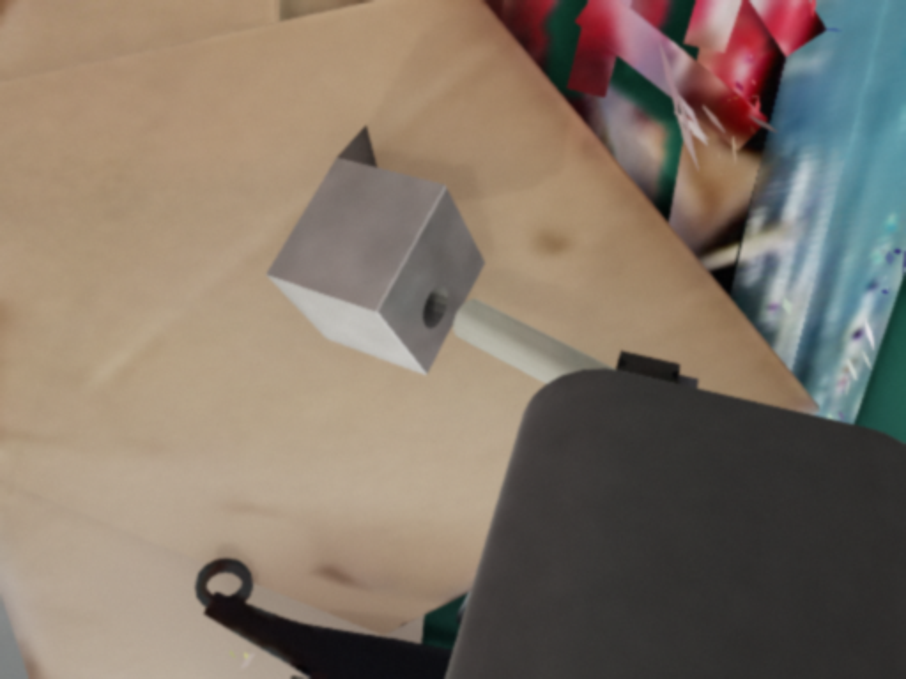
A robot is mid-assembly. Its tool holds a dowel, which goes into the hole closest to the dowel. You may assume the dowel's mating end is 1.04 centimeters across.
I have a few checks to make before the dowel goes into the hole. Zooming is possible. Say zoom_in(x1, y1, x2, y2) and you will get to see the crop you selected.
zoom_in(400, 210, 600, 410)
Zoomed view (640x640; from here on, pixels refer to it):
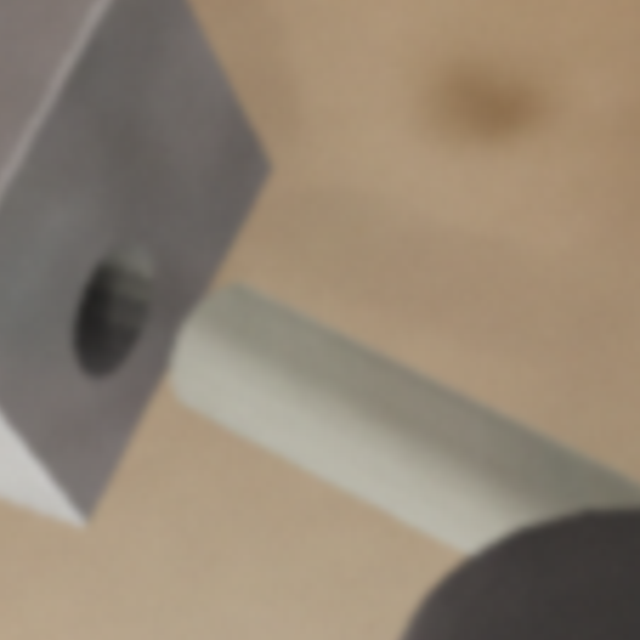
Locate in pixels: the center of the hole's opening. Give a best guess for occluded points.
x=114, y=309
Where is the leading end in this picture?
x=203, y=338
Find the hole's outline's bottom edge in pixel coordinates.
x=91, y=378
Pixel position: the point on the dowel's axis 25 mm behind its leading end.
x=470, y=476
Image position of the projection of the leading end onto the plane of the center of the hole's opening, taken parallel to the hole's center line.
x=141, y=317
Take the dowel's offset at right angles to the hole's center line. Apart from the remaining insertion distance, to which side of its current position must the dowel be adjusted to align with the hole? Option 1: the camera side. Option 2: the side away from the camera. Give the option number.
1
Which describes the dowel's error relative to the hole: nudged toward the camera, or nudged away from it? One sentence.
It's nudged away from the camera.
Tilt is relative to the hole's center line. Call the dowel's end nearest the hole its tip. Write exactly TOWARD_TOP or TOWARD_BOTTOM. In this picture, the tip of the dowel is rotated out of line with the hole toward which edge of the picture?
TOWARD_TOP
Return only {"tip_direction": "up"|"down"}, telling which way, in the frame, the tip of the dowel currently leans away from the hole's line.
{"tip_direction": "up"}
